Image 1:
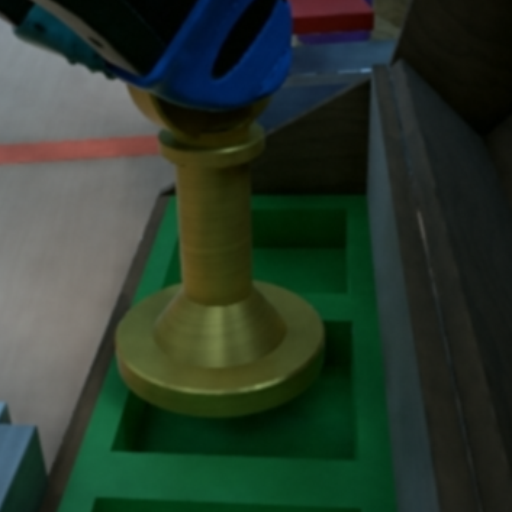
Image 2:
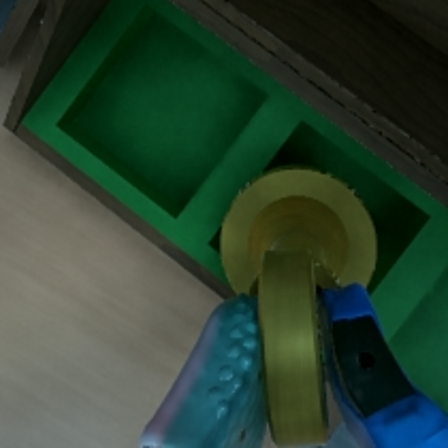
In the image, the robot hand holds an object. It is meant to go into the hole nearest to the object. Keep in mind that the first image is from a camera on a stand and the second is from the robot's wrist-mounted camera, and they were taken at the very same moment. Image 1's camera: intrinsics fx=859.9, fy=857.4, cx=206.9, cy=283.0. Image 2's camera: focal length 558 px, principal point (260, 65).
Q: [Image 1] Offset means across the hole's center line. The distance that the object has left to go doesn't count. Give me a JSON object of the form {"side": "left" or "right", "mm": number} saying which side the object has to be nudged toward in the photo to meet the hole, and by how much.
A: {"side": "right", "mm": 4}
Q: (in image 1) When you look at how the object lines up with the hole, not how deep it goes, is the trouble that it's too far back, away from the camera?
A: Yes
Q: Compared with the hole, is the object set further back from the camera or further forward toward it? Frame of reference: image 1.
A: Further back
